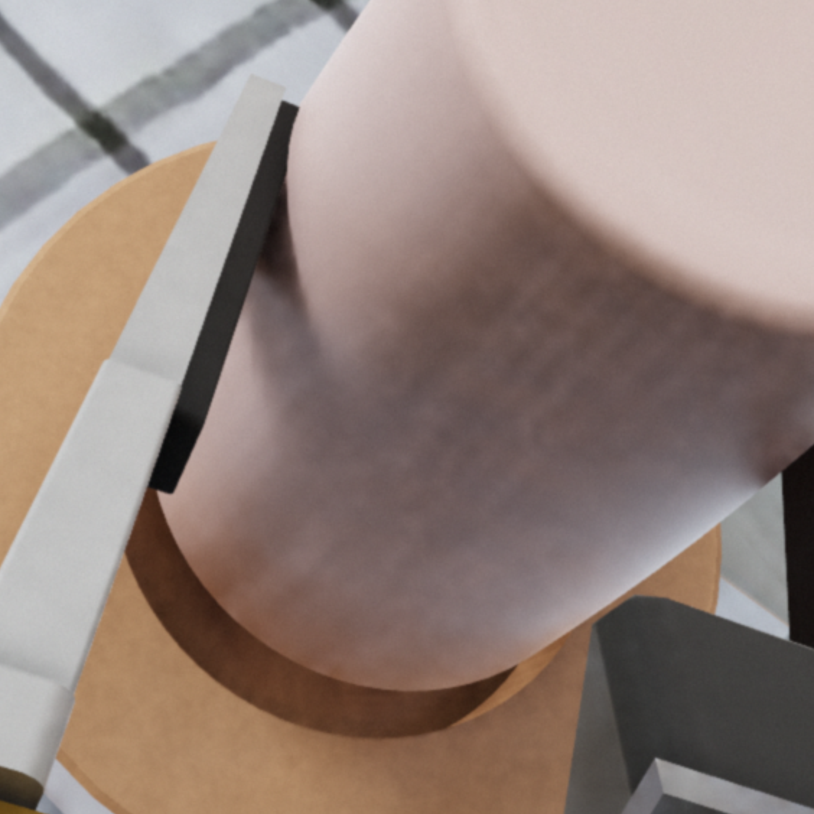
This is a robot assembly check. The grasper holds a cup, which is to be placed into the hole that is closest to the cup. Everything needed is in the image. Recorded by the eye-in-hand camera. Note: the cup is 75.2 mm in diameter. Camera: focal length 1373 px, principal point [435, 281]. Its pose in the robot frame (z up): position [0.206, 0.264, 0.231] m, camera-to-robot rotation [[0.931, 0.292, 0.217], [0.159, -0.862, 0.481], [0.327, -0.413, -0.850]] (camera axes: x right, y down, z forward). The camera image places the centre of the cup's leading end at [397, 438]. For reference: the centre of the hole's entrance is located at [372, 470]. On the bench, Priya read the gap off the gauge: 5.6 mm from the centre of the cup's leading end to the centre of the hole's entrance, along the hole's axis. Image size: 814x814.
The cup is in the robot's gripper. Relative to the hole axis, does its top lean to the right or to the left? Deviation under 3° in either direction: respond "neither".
neither

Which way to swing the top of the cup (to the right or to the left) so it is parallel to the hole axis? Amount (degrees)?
0°

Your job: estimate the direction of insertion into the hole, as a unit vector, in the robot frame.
[0.00, 0.00, -1.00]

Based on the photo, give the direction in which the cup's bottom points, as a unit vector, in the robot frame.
[0.01, -0.02, -1.00]

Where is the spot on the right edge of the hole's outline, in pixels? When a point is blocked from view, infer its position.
[605, 495]

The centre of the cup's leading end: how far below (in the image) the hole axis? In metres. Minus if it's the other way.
-0.003

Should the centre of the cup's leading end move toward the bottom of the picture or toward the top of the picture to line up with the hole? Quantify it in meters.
0.003 m down

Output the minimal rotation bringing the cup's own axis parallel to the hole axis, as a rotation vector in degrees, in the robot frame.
[1, 0, 0]

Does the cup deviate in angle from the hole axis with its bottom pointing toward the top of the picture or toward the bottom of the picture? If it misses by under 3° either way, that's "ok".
ok

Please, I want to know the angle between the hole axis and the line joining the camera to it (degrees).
24

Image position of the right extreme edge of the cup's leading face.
[621, 463]

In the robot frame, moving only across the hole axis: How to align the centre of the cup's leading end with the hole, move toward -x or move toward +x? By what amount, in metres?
0.002 m -x

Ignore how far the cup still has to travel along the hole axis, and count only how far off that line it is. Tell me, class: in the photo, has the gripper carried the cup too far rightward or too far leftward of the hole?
It has carried it too far rightward.

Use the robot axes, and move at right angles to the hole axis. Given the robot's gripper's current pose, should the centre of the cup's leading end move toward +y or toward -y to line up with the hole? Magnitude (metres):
0.004 m -y

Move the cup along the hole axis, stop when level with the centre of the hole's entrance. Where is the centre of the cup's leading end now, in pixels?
[386, 450]

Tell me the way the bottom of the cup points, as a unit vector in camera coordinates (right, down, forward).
[-0.32, 0.43, 0.84]
